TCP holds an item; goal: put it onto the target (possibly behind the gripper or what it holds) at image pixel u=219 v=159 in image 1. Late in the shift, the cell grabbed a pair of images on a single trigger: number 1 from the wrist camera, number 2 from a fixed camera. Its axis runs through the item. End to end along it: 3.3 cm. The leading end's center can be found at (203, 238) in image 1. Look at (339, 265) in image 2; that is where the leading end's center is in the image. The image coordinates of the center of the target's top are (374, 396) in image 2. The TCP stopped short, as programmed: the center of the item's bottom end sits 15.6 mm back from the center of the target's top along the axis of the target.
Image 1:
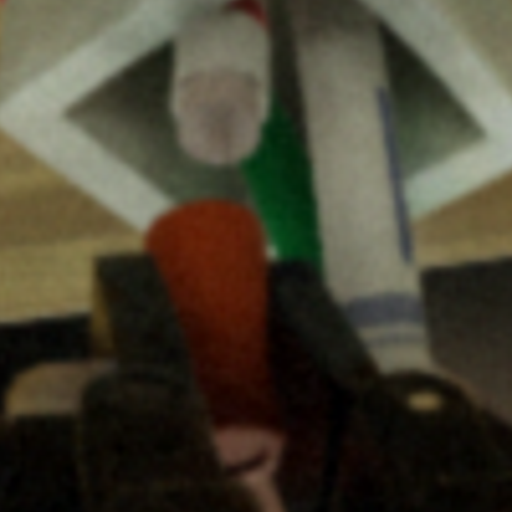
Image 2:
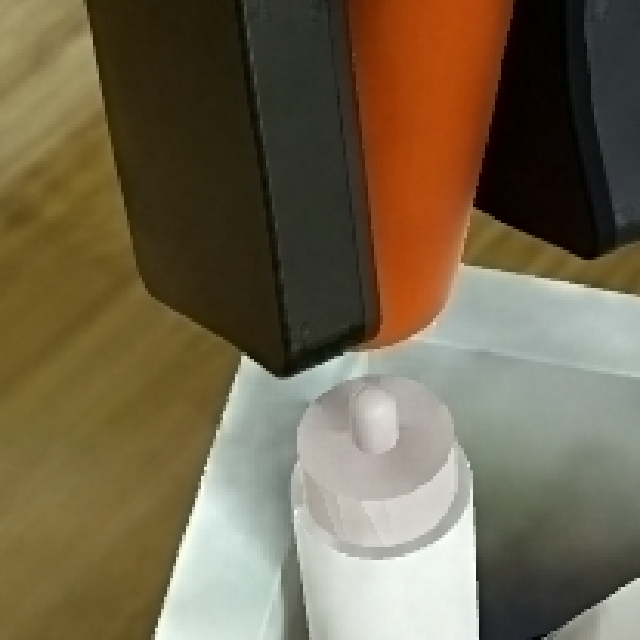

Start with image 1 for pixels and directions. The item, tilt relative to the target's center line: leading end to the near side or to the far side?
far side
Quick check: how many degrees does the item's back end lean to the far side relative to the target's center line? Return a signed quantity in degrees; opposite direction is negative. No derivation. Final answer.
-2
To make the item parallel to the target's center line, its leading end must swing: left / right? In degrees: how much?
right, 6°
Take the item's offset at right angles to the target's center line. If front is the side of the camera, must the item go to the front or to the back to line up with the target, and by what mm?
To the back, 2.5 mm.
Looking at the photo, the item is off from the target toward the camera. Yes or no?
Yes
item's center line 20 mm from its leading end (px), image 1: (220, 365)
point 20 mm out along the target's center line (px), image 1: (220, 276)
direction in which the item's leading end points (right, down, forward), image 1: [0.02, -0.73, 0.68]
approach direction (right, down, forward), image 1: [0.12, -0.76, 0.64]
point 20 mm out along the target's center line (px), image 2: (391, 232)
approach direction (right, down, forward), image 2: [0.11, 0.46, 0.88]
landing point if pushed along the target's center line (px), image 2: (329, 389)
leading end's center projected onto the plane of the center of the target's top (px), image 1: (202, 148)
